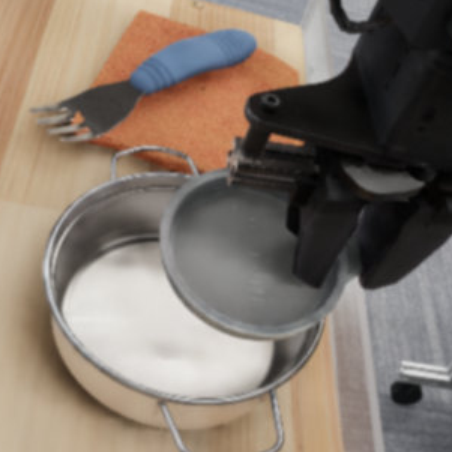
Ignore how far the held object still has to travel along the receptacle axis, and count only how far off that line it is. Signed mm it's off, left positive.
-16 mm
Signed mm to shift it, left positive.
16 mm
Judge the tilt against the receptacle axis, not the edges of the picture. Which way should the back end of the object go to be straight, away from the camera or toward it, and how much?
Away from the camera, 8 degrees.
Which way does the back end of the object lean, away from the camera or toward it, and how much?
Toward the camera, 8 degrees.
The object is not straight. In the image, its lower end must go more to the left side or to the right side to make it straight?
right
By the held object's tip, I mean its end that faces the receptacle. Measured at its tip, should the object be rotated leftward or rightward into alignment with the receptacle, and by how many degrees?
Rightward, 3°
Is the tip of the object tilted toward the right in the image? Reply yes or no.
no
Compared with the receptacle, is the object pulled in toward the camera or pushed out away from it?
Pushed out
